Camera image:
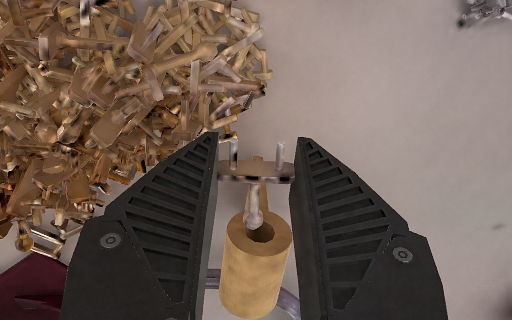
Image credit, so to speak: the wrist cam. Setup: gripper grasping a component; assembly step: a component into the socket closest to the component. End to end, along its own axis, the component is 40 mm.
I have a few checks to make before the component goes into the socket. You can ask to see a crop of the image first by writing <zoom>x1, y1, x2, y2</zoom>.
<zoom>190, 150, 310, 270</zoom>
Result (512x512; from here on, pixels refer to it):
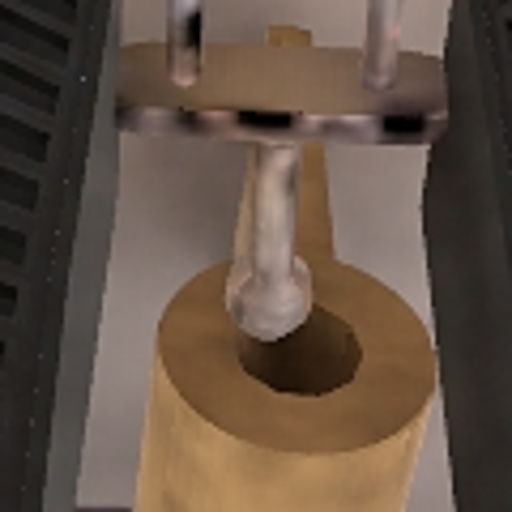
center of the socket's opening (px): [298, 347]
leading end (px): [267, 323]
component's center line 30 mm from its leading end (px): [282, 63]
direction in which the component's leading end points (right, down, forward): [-0.04, 0.77, 0.64]
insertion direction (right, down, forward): [-0.13, 0.80, 0.58]
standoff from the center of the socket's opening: 2.3 mm
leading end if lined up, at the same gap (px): [301, 328]
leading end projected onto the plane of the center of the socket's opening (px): [264, 341]
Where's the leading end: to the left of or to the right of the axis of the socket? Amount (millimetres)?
left, 3.0 mm
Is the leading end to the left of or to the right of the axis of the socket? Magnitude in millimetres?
left, 3.0 mm
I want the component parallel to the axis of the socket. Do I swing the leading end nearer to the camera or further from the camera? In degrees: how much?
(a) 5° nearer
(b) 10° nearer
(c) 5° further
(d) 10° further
a
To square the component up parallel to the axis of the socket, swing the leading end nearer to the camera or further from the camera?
nearer
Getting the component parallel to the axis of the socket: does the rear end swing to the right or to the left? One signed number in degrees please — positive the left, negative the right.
-4
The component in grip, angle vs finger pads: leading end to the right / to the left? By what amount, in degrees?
right, 1°
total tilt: 6°
